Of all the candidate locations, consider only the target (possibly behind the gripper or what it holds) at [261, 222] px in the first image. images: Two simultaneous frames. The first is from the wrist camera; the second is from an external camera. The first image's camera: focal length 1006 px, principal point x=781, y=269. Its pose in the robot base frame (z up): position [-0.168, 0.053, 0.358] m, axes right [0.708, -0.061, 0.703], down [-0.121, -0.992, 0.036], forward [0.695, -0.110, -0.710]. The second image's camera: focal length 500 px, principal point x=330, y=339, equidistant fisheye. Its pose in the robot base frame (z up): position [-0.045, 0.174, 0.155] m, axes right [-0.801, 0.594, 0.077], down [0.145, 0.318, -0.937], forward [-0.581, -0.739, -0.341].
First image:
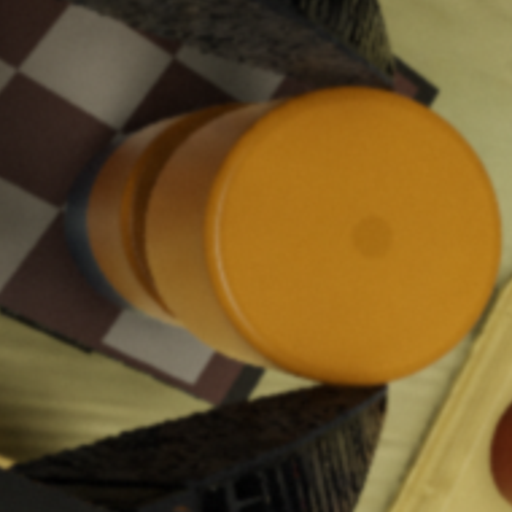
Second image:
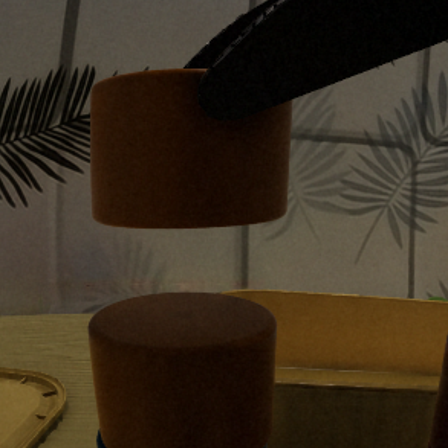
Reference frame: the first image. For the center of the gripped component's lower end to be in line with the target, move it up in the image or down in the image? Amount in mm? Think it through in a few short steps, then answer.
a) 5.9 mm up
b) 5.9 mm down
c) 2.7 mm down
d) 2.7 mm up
Leading end at x=293, y=235, target at x=261, y=222
Gap along the axis ≈ 27.8 mm
Pushed straight on, it lands at x=249, y=234
Its miss has a component of 11.9 px down in the image
Scale that way ≈ 4.42 px/mm
Offset = 11.9 / 4.42 = 2.7 mm
So: d
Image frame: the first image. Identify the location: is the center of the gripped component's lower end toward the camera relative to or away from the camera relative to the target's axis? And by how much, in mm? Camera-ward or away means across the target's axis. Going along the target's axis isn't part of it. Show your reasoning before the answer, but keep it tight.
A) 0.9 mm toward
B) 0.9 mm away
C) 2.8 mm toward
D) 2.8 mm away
The first image: leading end at x=293, y=235, target at x=261, y=222
The second image: leading end at x=189, y=215, target at x=182, y=315
Let g be the gap along the axis, d the offset away from the first image's camera, and s the offset downward in the first image
s ≈ 2.7 mm
In the first image it looks 5.7 mm out along the axis: 0.3 g + 0.95 d - 0.02 s = 5.7
In the second image it looks 27.5 mm out along the axis: 0.95 g - 0.07 d + 0.29 s = 27.5
Solving: g = 27.9 mm, d = -2.8 mm
So: C
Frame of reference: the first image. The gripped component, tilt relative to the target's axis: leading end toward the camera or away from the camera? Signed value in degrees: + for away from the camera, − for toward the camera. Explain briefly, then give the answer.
Leading end at x=293, y=235
30 mm back along its center line: x=356, y=237
If it were straight, that would be at x=351, y=237
The difference has a component of 4.4 px away from the camera
At about 5.47 px/mm, that's 4.4 / 5.47 = 0.8 mm
Its back end leans asin(0.8 / 30) = 2° that way, so its leading end points toward the camera
So: -2
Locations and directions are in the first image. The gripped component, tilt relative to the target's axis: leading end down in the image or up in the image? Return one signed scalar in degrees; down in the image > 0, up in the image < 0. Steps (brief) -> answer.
Leading end at x=293, y=235
30 mm back along its center line: x=356, y=237
If it were straight, that would be at x=351, y=237
The difference has a component of 0.6 px up in the image
At about 5.42 px/mm, that's 0.6 / 5.42 = 0.1 mm
Its back end leans asin(0.1 / 30) = 0° that way
So: 0
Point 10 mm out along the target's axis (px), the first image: x=277, y=222
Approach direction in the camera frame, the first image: [-0.70, -0.04, 0.71]
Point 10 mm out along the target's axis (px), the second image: x=181, y=280
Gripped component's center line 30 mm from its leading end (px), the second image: x=191, y=107
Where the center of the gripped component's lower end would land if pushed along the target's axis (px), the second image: x=188, y=311
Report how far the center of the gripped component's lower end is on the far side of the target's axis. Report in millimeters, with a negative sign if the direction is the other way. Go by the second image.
3.2
